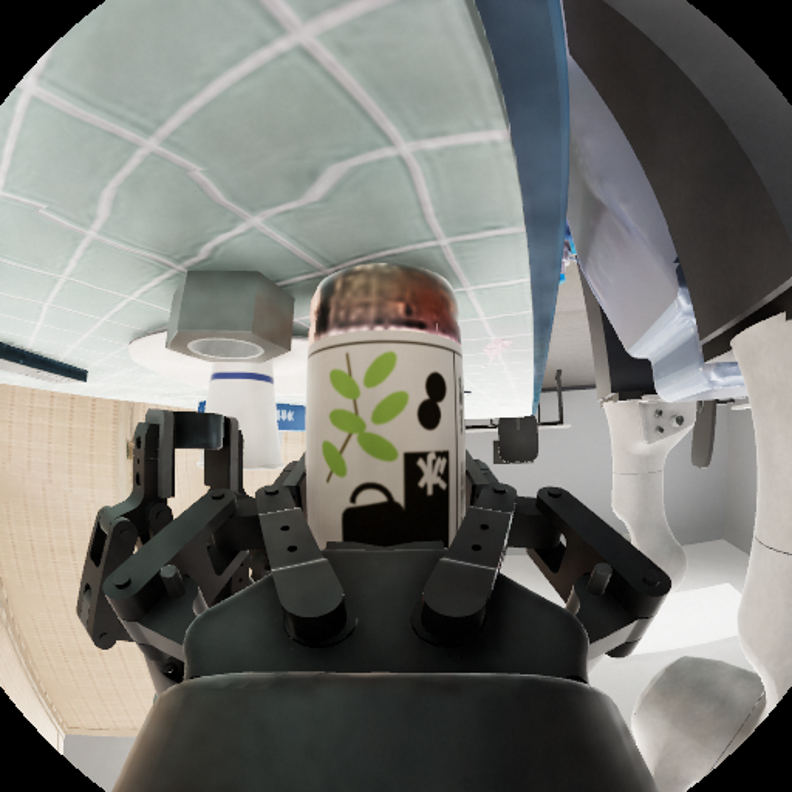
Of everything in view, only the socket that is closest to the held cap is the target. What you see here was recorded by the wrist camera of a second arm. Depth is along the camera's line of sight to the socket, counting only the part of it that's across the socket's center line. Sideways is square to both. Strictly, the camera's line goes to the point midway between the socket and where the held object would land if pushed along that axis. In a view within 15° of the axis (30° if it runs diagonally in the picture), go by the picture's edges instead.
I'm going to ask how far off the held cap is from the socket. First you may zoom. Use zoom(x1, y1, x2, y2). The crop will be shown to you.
zoom(80, 290, 250, 460)
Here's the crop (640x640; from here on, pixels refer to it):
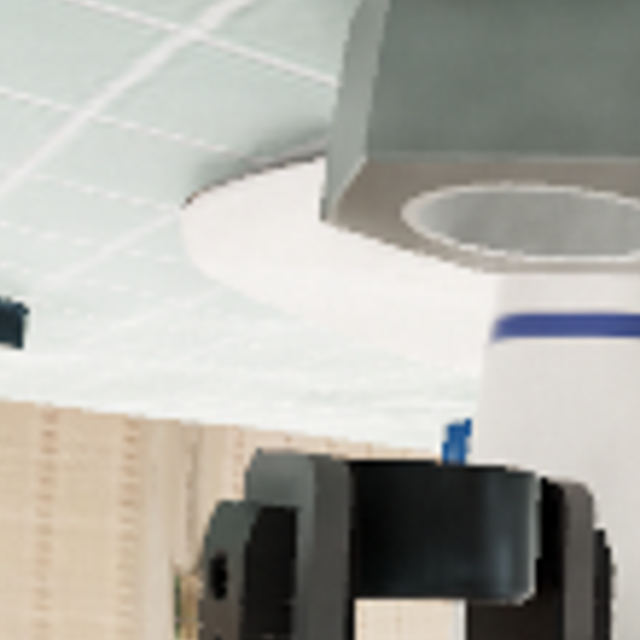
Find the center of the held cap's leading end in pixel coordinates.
(424, 468)
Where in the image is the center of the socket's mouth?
(546, 227)
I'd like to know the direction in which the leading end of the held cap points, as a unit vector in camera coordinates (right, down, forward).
[-0.02, -0.99, 0.13]
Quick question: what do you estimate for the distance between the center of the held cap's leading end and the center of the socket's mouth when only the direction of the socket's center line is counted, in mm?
27.3
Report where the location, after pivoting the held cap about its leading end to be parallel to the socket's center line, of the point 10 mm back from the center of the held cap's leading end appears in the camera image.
(422, 547)
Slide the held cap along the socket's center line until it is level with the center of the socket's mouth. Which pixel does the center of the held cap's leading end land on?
(438, 258)
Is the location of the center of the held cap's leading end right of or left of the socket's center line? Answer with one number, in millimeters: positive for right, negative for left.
-13.4
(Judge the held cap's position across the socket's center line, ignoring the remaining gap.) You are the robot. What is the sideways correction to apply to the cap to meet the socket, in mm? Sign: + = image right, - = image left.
+13.4 mm
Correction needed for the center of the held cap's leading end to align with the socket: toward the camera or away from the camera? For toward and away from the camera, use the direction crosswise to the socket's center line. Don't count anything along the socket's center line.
Toward
